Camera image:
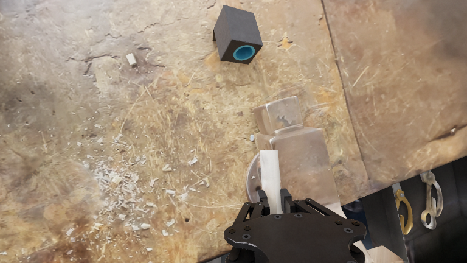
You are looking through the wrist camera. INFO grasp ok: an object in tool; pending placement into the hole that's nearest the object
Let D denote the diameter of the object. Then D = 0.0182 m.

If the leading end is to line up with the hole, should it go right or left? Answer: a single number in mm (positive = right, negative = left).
-0.2
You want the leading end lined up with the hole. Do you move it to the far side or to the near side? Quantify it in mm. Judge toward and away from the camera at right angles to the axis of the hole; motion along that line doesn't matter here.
0.0 mm
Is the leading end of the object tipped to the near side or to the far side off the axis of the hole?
near side
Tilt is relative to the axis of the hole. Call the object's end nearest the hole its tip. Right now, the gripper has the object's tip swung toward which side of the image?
Right
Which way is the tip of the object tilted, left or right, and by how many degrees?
Right, 10 degrees
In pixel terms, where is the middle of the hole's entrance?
(244, 53)
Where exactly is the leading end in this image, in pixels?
(268, 149)
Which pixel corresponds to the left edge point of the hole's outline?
(235, 55)
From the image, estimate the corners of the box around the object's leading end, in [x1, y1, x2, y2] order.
[259, 149, 277, 150]
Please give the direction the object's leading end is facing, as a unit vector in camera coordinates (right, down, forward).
[-0.05, -1.00, 0.06]
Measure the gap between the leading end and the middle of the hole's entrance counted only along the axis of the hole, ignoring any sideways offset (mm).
118.8
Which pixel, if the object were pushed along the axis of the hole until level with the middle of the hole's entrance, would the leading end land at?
(244, 53)
